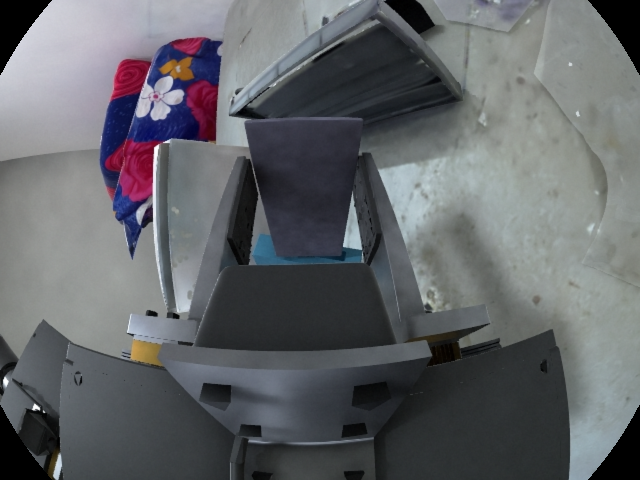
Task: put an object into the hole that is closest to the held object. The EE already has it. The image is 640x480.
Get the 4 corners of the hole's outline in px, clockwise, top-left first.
(278, 240), (346, 251), (345, 261), (275, 250)

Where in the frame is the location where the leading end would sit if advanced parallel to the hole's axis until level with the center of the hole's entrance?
(308, 257)

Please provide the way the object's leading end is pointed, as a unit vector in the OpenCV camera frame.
[-0.02, 0.54, 0.84]

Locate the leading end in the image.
(308, 255)

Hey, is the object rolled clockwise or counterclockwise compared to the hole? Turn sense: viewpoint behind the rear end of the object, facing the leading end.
counterclockwise

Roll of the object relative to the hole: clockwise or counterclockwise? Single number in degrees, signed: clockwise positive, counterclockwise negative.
-12

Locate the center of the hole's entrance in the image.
(310, 250)

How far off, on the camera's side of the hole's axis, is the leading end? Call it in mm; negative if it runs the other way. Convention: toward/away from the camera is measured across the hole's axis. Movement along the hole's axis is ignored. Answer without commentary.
+5.2

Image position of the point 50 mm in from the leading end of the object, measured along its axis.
(306, 210)

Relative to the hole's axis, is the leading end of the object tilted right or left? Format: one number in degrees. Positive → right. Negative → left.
0

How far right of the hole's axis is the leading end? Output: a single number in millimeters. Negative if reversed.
-1.7

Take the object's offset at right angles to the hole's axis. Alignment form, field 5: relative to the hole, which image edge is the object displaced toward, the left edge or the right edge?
Left edge
